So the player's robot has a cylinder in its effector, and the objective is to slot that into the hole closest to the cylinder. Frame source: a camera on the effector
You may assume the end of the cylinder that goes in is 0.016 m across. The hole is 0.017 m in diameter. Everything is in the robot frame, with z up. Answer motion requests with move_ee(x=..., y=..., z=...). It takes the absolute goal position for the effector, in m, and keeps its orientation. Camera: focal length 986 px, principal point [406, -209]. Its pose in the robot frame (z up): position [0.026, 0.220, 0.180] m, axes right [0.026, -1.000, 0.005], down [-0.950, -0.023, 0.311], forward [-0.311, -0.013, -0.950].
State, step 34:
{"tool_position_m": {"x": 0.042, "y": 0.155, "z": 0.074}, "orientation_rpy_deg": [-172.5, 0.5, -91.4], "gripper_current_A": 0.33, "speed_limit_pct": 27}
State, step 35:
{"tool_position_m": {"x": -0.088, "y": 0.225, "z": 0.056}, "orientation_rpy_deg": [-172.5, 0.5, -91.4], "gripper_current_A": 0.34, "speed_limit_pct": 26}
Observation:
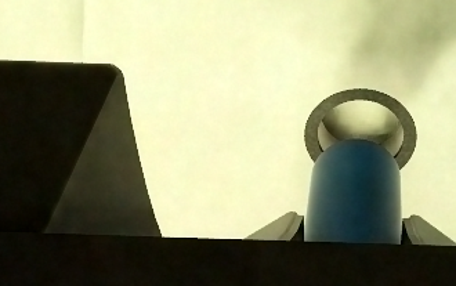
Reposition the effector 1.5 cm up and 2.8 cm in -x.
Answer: move_ee(x=-0.116, y=0.225, z=0.071)

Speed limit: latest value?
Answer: 26%

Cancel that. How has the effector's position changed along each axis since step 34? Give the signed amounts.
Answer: {"x": -0.130, "y": 0.070, "z": -0.018}

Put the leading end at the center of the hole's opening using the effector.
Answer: move_ee(x=-0.094, y=0.225, z=0.037)
